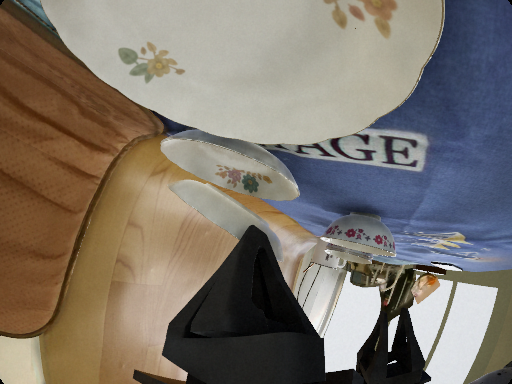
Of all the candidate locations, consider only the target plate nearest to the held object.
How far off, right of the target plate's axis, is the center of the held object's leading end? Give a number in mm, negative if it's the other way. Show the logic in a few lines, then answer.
Leading end at (237, 204), target plate at (227, 174)
Gap along the axis ≈ 17.2 mm
Pushed straight in, it lands at (244, 185)
Its miss has a component of 19.3 px right
Scale that way ≈ 1.23 px/mm
Offset = 19.3 / 1.23 = 15.7 mm
Answer: 15.7
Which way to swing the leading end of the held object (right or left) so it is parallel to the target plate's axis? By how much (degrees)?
left, 15 degrees
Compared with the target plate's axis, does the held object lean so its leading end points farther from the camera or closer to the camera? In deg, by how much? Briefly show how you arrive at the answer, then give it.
If it were straight, the held object would be seen about 83° from end-on
It's seen about 87° from end-on
Its rear end leans 87 - 83 = 4° farther from the camera, so its leading end points closer to the camera
Answer: closer, 4 degrees
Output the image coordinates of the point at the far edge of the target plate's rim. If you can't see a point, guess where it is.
(225, 187)
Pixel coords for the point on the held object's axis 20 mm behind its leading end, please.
(224, 224)
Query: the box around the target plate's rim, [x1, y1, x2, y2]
[162, 140, 296, 199]
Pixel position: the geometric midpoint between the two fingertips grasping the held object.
(256, 233)
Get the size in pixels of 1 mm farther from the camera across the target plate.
0.3
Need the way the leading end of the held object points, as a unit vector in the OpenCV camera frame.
[0.54, -0.82, 0.15]
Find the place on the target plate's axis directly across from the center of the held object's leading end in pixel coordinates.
(220, 195)
